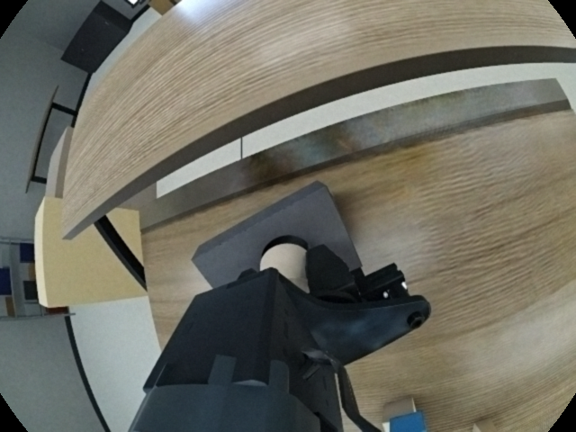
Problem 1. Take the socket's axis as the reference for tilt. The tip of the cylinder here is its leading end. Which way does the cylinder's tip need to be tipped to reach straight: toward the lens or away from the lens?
Away from the lens, by 5.5°.

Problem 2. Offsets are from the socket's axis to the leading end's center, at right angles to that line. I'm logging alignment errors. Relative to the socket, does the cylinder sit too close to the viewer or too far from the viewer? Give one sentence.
It sits too close to the viewer.

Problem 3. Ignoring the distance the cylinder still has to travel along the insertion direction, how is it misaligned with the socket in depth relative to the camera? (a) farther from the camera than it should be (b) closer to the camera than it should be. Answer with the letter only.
b

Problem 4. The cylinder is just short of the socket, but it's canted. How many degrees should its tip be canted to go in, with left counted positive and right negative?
+5.6°

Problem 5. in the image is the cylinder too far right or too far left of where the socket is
too far left
